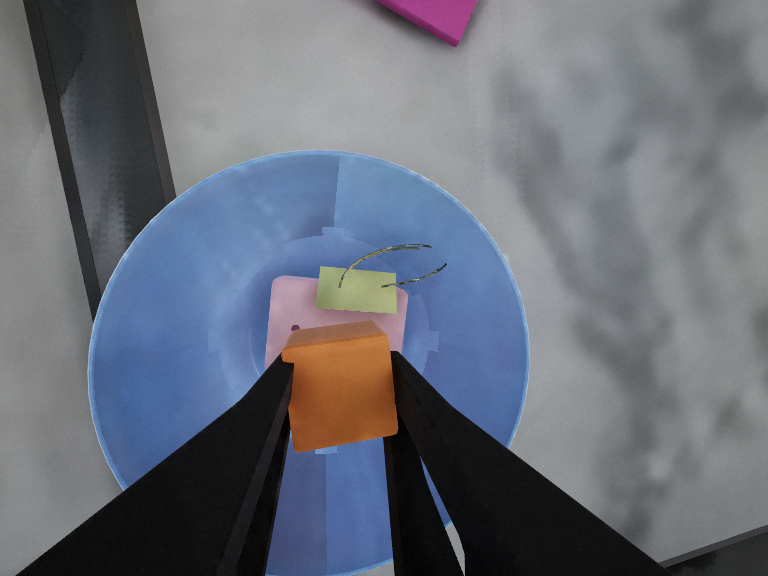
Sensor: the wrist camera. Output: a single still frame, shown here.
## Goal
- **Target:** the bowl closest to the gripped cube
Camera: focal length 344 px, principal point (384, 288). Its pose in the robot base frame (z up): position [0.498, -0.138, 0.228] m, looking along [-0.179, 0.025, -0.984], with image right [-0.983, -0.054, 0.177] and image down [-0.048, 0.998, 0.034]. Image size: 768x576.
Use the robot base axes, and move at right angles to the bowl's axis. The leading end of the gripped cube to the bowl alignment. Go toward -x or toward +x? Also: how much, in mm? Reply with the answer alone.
+x, 1.4 mm
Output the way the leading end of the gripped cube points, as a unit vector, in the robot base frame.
[-0.01, -0.02, -1.00]
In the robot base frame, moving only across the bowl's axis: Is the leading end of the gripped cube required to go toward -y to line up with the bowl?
no
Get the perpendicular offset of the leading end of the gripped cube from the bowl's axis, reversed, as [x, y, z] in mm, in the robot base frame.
[1.4, 2.2, 0.0]
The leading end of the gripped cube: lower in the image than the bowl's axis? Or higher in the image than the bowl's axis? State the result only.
higher
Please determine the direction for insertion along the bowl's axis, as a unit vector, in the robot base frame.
[0.00, 0.00, -1.00]
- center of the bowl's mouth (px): (333, 369)
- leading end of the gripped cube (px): (338, 364)
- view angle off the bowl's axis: 15°
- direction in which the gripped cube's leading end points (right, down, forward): [-0.17, -0.05, 0.98]
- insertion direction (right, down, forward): [-0.18, -0.03, 0.98]
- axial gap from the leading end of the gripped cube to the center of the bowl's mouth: 2.1 mm
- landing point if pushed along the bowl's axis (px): (337, 363)
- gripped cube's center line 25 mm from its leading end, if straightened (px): (342, 388)
